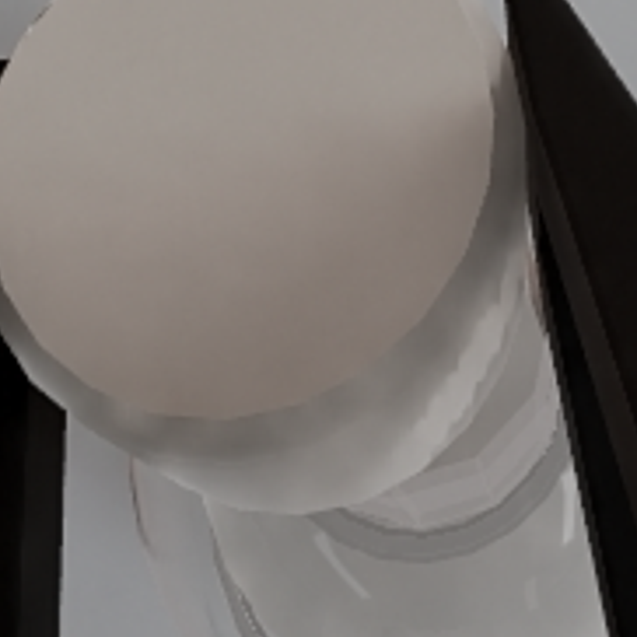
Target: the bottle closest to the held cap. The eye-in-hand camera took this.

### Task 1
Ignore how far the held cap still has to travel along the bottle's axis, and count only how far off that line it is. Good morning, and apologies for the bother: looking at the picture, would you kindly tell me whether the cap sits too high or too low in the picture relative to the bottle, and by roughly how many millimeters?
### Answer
Too low, by 1.0 mm
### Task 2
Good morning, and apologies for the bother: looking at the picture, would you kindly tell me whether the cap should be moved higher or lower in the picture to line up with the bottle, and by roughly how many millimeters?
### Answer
Higher, by 1.0 mm
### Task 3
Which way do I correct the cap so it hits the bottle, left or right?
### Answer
right
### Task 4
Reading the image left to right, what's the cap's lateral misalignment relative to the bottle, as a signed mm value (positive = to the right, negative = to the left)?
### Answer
-4.8 mm
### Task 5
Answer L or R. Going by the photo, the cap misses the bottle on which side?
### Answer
L
